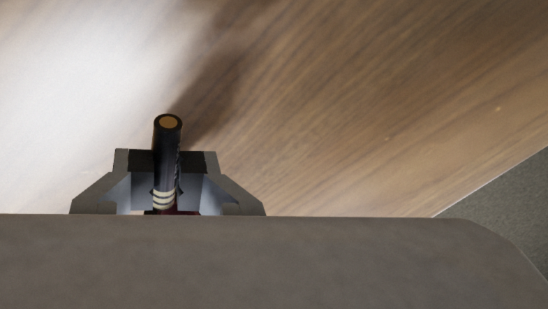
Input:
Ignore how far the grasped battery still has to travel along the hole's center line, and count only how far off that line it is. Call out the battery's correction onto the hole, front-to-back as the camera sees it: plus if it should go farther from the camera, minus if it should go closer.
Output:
-3.4 mm
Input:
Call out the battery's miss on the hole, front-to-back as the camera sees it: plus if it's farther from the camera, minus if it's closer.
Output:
+3.4 mm
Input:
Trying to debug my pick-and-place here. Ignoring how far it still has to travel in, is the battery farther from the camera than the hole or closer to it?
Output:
Farther
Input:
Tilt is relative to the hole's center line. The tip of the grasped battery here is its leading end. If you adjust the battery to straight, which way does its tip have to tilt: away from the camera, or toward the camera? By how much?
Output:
Toward the camera, 10 degrees
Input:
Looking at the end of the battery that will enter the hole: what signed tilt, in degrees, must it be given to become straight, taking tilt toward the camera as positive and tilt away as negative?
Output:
10°
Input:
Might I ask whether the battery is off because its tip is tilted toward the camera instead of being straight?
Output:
No
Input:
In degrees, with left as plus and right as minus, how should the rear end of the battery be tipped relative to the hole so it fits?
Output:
-2°
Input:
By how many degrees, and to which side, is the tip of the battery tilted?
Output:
2° to the right
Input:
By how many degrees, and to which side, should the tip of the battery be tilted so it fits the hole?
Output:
2° to the left
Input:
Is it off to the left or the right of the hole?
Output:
left
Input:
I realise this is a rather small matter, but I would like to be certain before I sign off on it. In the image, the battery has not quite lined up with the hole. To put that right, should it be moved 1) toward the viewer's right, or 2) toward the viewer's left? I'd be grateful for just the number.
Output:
1
